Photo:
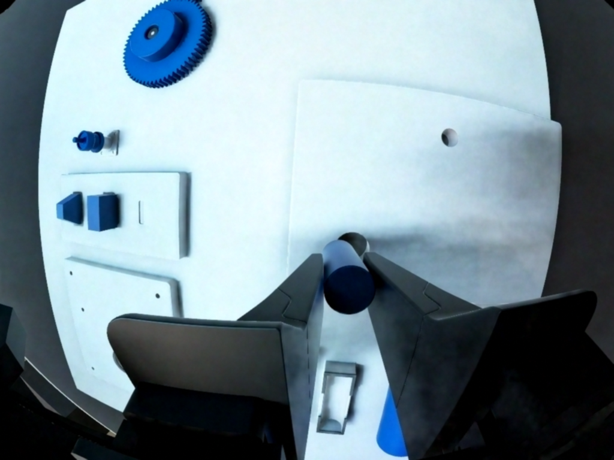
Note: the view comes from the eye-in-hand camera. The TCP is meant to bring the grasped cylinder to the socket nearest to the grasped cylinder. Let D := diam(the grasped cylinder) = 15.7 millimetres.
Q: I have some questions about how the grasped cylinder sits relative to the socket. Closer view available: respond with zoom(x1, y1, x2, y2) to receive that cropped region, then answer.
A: zoom(280, 200, 400, 320)
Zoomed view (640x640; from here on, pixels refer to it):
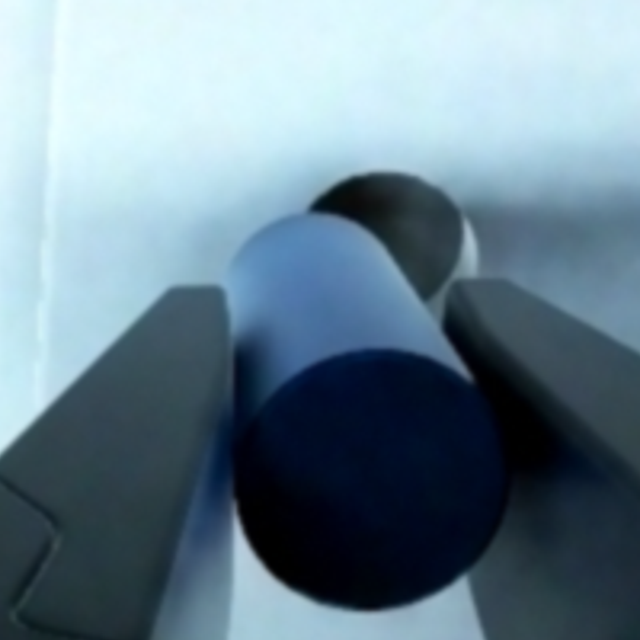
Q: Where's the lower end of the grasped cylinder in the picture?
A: (311, 301)
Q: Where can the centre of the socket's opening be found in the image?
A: (383, 265)
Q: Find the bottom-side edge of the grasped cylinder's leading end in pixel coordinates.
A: (309, 389)
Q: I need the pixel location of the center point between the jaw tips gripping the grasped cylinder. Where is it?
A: (314, 353)
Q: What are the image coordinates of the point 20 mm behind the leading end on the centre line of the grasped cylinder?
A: (331, 358)
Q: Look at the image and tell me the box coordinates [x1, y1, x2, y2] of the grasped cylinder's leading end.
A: [221, 212, 400, 388]
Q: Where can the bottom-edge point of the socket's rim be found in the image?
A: (380, 355)
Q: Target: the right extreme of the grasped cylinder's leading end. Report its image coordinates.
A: (401, 301)
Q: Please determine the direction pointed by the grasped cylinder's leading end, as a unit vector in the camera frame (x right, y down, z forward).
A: [0.03, -0.12, 0.99]
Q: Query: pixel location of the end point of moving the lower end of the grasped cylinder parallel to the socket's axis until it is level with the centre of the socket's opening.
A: (312, 286)
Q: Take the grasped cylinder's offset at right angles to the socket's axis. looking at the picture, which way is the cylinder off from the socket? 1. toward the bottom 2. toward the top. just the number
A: 1
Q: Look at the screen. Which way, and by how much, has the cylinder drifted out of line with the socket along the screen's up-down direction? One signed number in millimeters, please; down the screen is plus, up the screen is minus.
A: +2 mm
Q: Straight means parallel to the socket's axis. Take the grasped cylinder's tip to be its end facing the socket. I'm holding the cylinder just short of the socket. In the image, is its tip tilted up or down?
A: Down
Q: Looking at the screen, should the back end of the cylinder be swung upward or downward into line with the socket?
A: downward
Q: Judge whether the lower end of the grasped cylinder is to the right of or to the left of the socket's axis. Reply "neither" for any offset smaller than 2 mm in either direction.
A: left
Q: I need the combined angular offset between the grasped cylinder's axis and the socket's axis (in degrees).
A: 5
